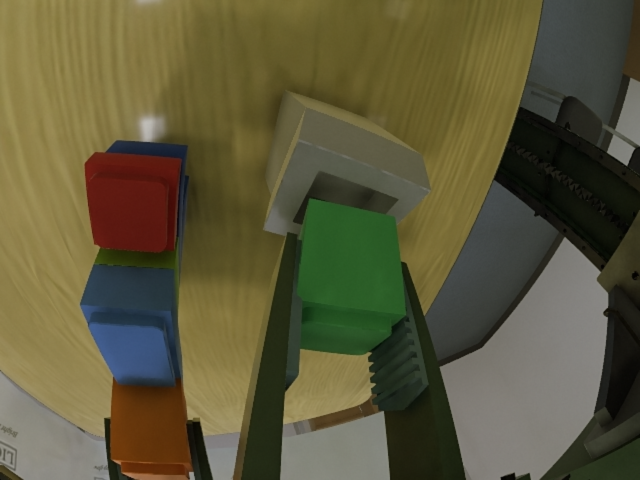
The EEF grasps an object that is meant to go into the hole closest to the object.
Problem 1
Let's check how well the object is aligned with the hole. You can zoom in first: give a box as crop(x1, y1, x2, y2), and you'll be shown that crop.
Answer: crop(250, 110, 530, 390)
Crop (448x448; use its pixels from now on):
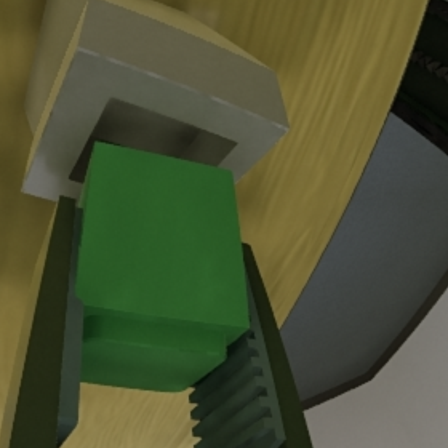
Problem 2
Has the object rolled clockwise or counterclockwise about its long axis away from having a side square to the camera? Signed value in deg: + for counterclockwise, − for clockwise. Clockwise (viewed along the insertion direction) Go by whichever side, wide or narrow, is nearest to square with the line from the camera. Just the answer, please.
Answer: -15
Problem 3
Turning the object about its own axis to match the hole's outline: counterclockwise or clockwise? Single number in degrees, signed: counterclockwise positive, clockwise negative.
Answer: -9
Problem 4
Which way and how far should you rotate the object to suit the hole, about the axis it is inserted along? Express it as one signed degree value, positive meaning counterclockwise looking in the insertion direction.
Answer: -9°
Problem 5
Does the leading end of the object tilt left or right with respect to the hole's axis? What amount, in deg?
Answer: 1 degree left
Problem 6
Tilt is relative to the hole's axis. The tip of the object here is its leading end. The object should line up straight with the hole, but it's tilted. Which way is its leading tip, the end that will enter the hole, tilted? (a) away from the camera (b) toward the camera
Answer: a
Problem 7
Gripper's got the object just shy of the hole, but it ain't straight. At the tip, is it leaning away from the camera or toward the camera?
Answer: Away
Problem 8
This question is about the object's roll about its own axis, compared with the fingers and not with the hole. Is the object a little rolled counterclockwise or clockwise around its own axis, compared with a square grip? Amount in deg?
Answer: 6 degrees counterclockwise
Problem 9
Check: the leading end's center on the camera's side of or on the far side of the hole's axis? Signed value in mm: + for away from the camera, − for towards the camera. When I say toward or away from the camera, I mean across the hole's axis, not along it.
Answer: 0.0
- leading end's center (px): [146, 199]
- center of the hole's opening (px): [148, 161]
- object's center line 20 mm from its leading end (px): [144, 269]
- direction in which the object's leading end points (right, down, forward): [0.07, -0.78, 0.62]
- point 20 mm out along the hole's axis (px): [145, 226]
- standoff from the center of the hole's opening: 12.2 mm
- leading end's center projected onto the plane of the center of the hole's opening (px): [148, 161]
